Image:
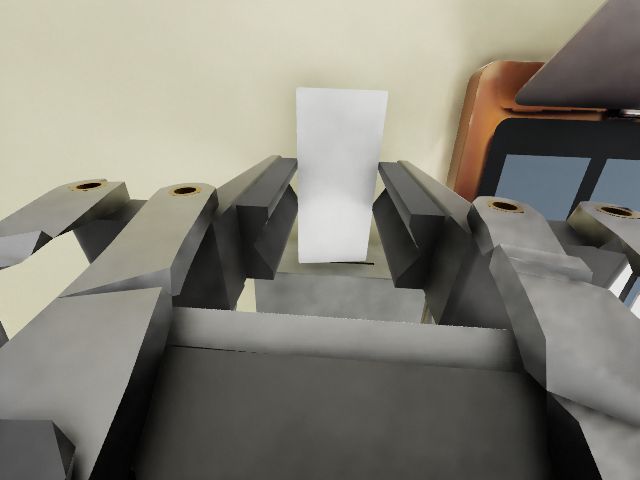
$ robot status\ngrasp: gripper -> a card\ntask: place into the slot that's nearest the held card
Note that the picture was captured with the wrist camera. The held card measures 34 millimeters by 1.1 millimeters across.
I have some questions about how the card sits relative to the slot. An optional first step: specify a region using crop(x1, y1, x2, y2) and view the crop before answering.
crop(220, 60, 480, 320)
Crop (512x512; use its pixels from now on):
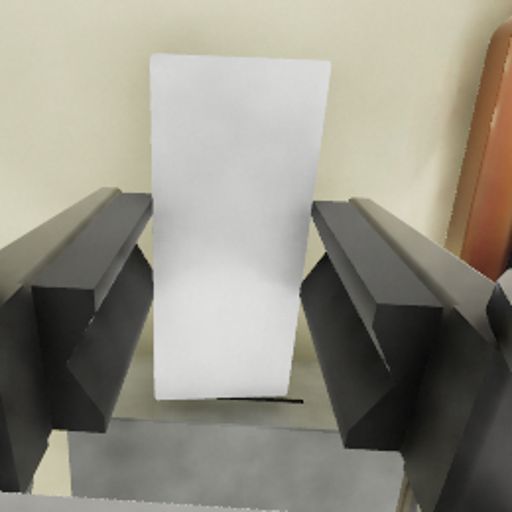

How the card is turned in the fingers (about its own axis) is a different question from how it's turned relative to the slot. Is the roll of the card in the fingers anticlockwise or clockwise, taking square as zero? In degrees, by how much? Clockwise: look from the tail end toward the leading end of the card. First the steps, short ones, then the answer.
Across its leading end, its midline runs from [154, 398] to [286, 394]
Square in the fingers, that would run from [155, 392] to [288, 400]
So it's rolled about 10° anticlockwise
Answer: 10° anticlockwise

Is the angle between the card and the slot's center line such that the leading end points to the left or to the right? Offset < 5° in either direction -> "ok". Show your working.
Leading end at [221, 396]
50 mm back along its center line: [234, 193]
If it were straight, that would be at [233, 190]
The difference has a component of 1.6 px to the right
At about 4.69 px/mm, that's 1.6 / 4.69 = 0.3 mm
Its tail end leans asin(0.3 / 50) = 0° that way
Answer: ok

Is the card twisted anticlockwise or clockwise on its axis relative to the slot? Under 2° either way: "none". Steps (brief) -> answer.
Across its leading end, its midline runs from [154, 398] to [286, 394]
Matched to the slot, that would run from [155, 392] to [288, 400]
So it's rolled about 10° anticlockwise
Answer: Anticlockwise

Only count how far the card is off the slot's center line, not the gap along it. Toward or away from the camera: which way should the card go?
Away from the camera

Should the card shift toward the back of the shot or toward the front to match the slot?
Toward the back

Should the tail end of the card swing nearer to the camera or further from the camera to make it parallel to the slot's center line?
Further

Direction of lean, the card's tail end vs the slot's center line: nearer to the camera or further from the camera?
Nearer

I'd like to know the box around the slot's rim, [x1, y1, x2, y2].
[170, 392, 304, 403]

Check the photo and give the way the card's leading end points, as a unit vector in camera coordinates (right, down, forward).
[-0.03, 0.88, 0.46]

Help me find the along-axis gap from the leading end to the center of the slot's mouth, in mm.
2.8

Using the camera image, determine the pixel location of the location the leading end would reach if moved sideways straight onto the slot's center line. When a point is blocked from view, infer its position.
[237, 388]

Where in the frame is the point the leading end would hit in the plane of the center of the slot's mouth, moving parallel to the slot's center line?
[221, 406]
